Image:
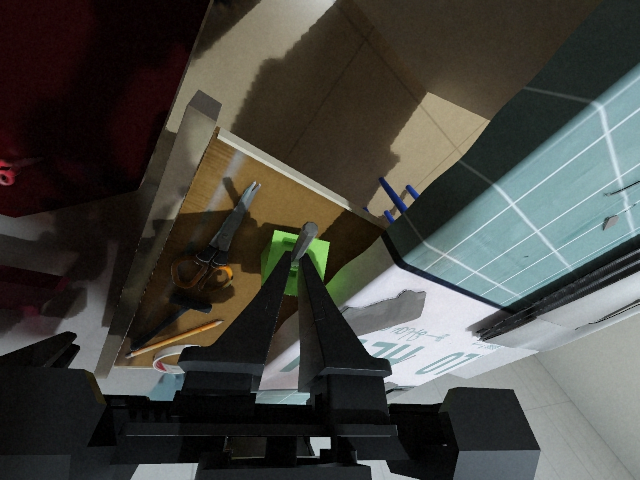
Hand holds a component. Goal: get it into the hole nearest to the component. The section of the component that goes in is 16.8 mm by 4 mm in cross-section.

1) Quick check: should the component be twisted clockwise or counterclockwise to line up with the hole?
clockwise
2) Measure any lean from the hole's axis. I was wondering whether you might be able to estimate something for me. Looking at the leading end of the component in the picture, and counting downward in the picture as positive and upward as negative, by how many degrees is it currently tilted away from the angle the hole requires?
+4°
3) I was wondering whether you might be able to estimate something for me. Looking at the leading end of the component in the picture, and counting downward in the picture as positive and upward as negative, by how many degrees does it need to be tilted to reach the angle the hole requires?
-4°
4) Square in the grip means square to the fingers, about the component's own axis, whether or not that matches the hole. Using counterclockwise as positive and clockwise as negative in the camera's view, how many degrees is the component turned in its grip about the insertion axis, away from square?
+6°
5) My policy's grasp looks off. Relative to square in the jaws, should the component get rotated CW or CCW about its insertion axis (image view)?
CW
